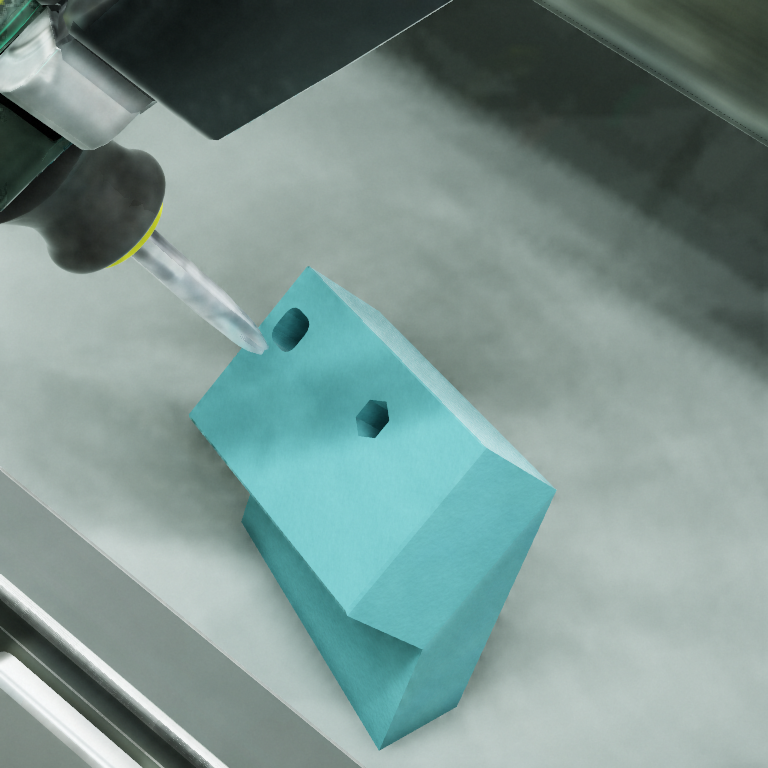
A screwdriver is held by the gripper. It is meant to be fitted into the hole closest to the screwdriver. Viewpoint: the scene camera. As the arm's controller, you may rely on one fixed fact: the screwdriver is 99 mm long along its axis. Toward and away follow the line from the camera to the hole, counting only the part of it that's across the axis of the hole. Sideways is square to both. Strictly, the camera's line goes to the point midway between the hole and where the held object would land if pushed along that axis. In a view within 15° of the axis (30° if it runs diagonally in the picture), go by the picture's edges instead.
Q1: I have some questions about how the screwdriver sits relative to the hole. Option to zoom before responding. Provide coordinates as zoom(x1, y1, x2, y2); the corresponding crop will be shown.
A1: zoom(120, 230, 350, 460)
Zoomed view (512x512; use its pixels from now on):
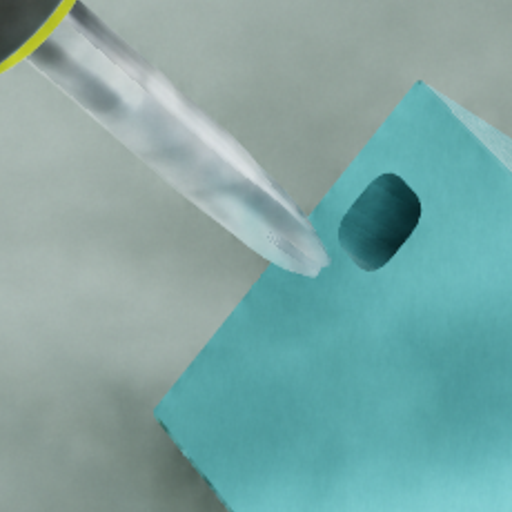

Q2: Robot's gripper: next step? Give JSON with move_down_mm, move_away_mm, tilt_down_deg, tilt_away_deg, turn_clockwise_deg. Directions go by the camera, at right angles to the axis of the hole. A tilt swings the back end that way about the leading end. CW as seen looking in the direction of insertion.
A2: {"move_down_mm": -5.4, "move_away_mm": 3.0, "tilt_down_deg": 9, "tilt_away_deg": -7, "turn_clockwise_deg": 0}

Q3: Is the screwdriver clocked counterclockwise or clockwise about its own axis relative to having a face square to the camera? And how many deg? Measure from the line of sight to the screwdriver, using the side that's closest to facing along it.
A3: 12.0 degrees clockwise

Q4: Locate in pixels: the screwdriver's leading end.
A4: (319, 263)

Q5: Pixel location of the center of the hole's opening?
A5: (379, 221)

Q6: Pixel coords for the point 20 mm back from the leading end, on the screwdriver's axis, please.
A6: (159, 122)

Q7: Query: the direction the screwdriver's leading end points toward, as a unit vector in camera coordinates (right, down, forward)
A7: [0.58, 0.54, 0.61]

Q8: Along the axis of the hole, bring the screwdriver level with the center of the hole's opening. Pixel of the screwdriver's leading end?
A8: (367, 291)
